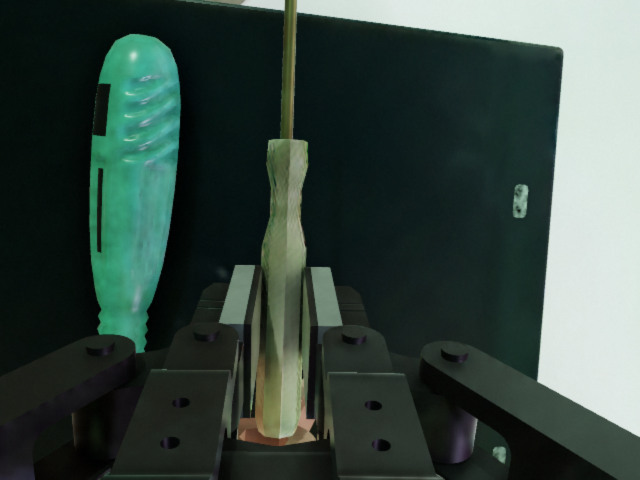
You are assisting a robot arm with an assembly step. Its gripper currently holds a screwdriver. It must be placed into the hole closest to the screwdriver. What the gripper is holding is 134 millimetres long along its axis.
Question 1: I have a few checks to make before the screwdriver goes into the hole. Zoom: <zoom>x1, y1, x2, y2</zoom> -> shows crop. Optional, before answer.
<zoom>180, 260, 400, 480</zoom>
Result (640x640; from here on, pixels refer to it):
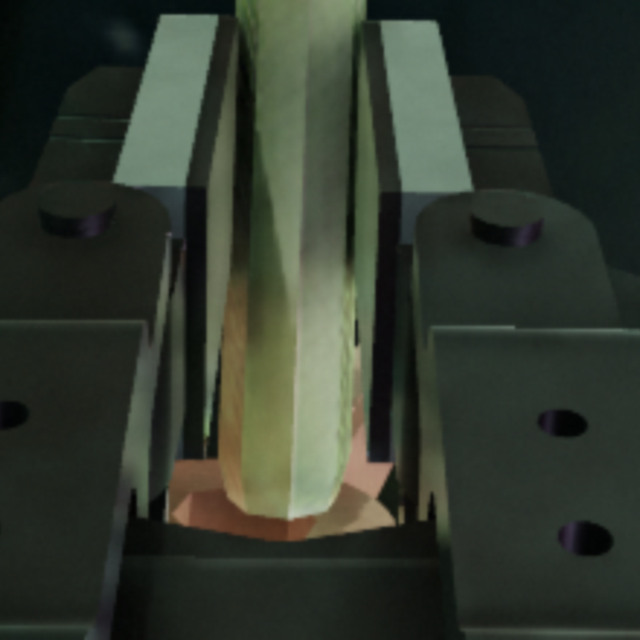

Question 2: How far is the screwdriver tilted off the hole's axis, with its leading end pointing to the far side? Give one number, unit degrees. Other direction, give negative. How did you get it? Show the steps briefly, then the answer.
If it were straight, the screwdriver would be seen about 68° from end-on
It's seen about 69° from end-on
Its tail end leans 69 - 68 = 1° to the far side, so its leading end points to the near side
So: -1

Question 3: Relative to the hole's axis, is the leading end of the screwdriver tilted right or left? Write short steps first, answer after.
Leading end at x=283, y=496
30 mm back along its center line: x=292, y=167
If it were straight, that would be at x=318, y=171
The difference has a component of 26.1 px left
At about 11.23 px/mm, that's 26.1 / 11.23 = 2.3 mm
Its tail end leans asin(2.3 / 30) = 4° that way, so its leading end points right
So: Right

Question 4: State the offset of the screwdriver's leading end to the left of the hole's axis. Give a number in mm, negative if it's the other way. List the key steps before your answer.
Leading end at x=283, y=496, hole at x=244, y=517
Gap along the axis ≈ 2.1 mm
Pushed straight in, it lands at x=280, y=519
Its miss has a component of 35.8 px right
Scale that way ≈ 11.09 px/mm
Offset = 35.8 / 11.09 = 3.2 mm
So: -3.2

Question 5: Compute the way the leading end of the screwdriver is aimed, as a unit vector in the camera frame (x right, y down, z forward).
[-0.03, 1.00, 0.06]

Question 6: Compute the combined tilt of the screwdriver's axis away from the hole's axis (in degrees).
5°
